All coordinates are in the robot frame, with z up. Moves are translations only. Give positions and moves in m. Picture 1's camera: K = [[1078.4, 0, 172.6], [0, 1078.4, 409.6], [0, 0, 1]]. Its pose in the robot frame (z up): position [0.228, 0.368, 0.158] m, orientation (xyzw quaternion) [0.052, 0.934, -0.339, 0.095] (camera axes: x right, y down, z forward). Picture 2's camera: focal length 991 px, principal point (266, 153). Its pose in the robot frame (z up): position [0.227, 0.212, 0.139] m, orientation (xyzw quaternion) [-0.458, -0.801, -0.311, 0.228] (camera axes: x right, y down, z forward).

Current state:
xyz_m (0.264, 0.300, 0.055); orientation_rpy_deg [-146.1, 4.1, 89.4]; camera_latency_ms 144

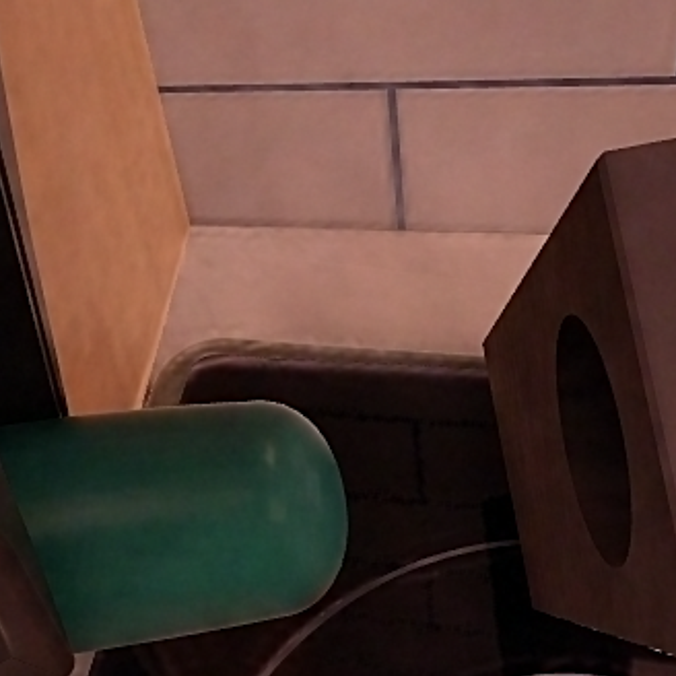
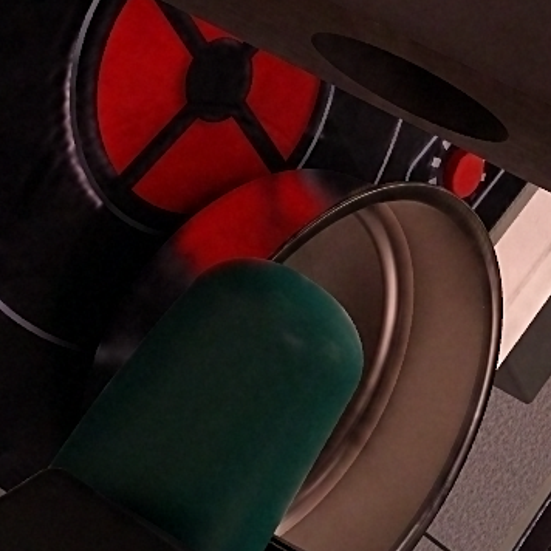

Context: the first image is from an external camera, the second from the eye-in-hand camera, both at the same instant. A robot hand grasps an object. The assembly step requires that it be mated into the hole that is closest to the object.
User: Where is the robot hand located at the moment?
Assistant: (0.264, 0.300, 0.055)

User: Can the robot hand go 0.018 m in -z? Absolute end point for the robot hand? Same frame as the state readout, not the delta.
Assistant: (0.264, 0.300, 0.037)

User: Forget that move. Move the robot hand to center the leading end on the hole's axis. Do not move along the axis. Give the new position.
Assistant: (0.264, 0.299, 0.056)
